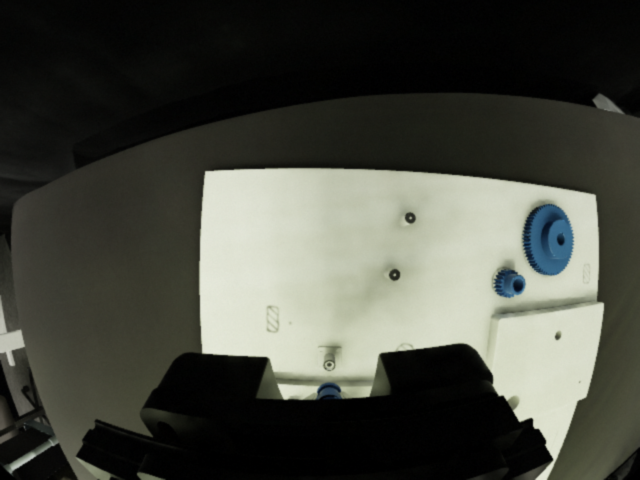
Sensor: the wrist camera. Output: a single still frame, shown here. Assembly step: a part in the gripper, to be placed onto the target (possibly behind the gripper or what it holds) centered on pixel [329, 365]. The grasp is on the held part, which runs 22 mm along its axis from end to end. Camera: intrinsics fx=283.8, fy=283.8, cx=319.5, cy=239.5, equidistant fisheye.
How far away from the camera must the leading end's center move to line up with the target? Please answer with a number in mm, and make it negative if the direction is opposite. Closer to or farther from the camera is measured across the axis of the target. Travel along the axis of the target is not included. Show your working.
Leading end at (329, 392), target at (329, 365)
Gap along the axis ≈ 31.4 mm
Pushed straight on, it lands at (329, 372)
Its miss has a component of 6.2 px away from the camera
Scale that way ≈ 1.29 px/mm
Offset = 6.2 / 1.29 = 4.8 mm
Answer: -4.8
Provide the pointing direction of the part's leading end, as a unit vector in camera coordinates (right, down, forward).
[0.01, 0.04, 1.00]
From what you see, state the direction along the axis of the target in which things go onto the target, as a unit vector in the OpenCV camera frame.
[0.03, 0.05, 1.00]
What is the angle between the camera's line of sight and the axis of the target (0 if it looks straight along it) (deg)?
23
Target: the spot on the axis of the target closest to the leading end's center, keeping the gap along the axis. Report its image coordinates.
(329, 385)
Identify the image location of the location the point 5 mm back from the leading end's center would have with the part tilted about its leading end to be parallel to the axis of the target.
(329, 396)
